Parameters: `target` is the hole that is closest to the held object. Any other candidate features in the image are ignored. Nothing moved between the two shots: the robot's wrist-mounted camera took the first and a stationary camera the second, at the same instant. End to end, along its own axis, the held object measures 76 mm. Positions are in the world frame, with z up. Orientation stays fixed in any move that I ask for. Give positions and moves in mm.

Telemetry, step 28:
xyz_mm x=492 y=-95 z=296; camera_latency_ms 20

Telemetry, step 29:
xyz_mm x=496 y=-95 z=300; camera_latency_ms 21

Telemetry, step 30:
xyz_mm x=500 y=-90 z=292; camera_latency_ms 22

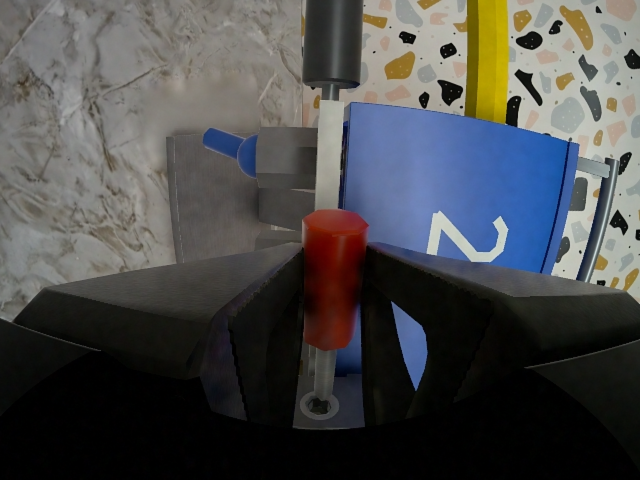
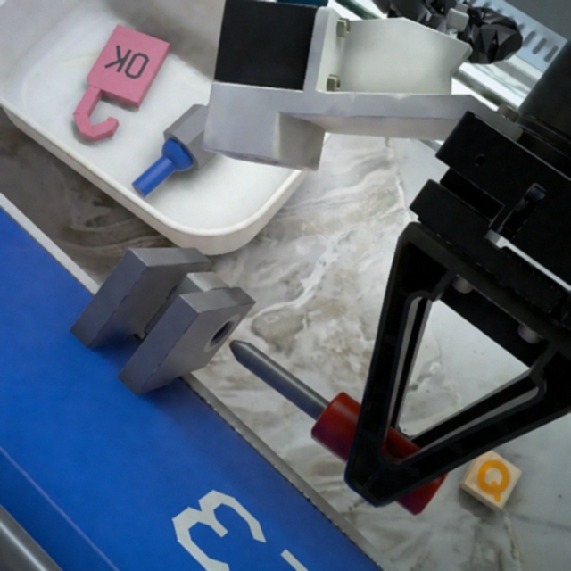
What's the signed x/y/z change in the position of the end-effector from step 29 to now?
x=4 y=5 z=-8
